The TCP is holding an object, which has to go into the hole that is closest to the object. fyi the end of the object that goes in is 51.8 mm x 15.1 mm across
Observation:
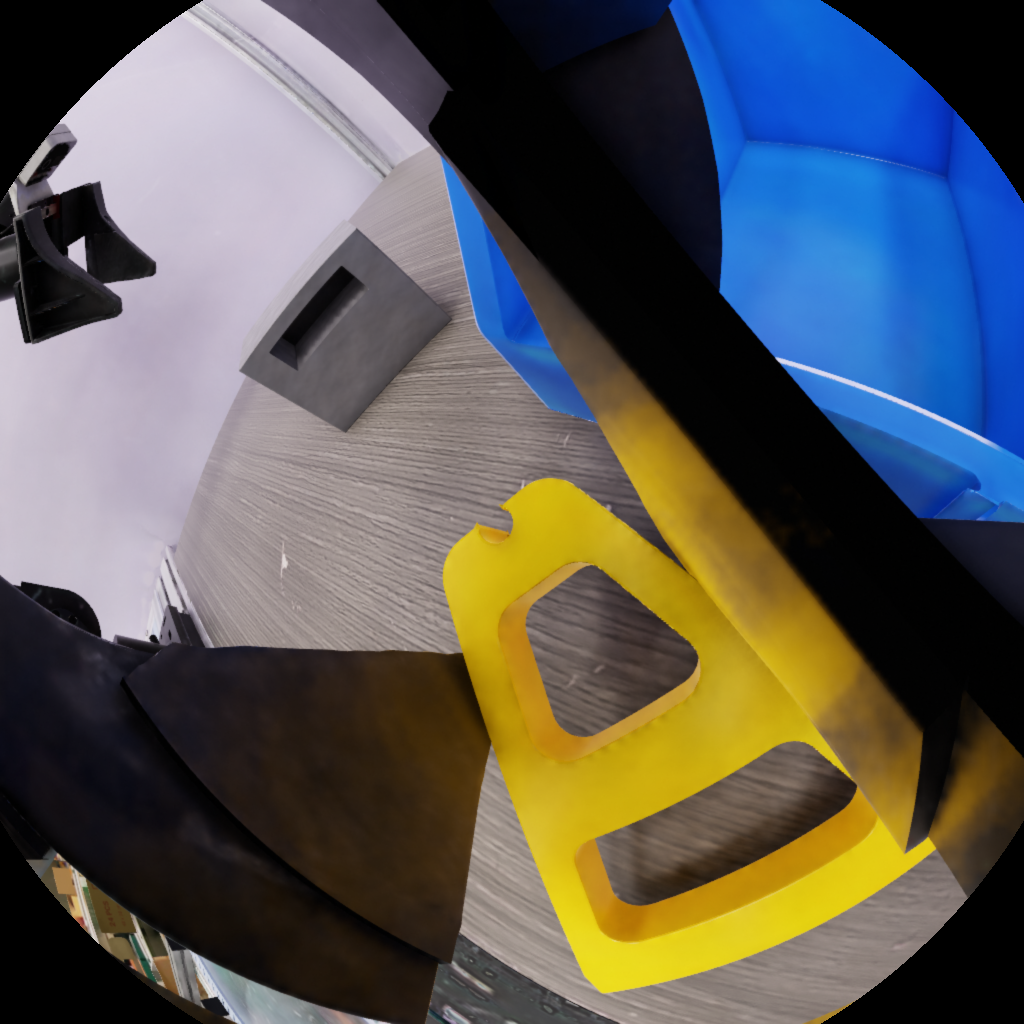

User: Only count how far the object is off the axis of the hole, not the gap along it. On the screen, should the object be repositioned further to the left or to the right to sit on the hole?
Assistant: It should be repositioned further to the left.
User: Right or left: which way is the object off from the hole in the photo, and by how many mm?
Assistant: Right, 24.4 mm
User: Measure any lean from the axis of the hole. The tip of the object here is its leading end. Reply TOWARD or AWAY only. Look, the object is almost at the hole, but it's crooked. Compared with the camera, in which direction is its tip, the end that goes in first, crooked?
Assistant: TOWARD
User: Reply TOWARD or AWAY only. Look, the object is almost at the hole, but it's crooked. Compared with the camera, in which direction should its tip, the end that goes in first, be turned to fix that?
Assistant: AWAY
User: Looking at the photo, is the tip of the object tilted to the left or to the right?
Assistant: To the left.
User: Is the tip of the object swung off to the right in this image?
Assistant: No.
